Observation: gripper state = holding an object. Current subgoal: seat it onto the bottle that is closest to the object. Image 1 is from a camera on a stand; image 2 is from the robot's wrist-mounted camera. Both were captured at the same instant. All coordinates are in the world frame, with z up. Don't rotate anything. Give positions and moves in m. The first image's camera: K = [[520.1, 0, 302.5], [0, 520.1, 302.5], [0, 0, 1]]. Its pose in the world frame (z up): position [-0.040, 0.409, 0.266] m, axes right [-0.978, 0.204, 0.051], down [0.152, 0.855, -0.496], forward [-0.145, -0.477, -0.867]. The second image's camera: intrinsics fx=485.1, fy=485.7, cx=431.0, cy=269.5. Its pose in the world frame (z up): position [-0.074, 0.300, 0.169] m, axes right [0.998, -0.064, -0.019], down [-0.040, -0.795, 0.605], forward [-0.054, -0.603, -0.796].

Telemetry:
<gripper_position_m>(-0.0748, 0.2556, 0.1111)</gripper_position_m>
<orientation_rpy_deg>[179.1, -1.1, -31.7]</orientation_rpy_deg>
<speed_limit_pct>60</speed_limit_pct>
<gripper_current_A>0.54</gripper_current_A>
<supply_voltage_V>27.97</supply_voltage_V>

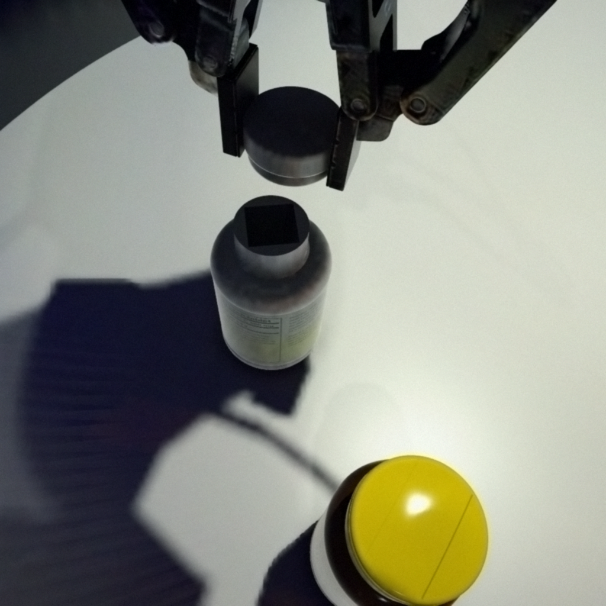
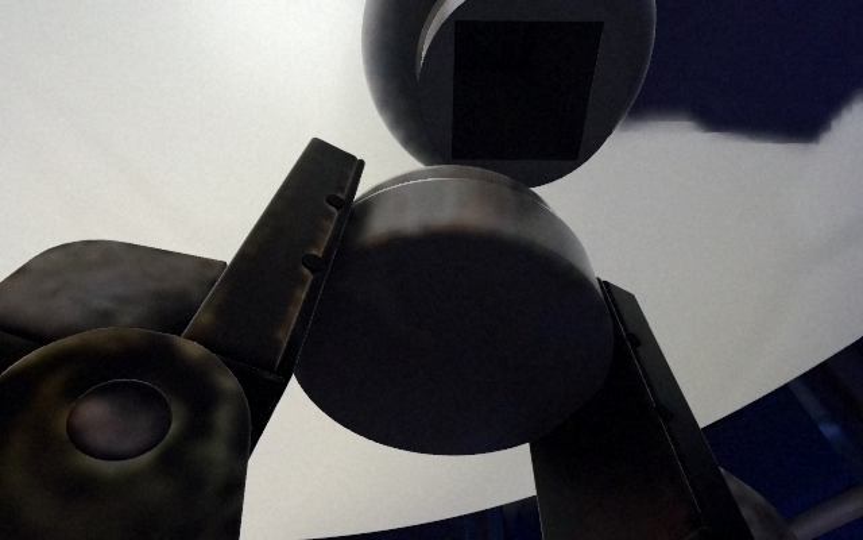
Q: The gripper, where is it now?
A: (-0.0748, 0.2556, 0.1111)
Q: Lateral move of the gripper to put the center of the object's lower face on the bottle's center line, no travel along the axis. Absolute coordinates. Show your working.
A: Now at (-0.0748, 0.2556, 0.1111)
Move by (0.0122, 0.0198, 0.0000)
x: -0.0748 + 0.0122 = -0.0626
y: 0.2556 + 0.0198 = 0.2754
z: 0.1111 + 0.0000 = 0.1111
So: (-0.0626, 0.2754, 0.1111)
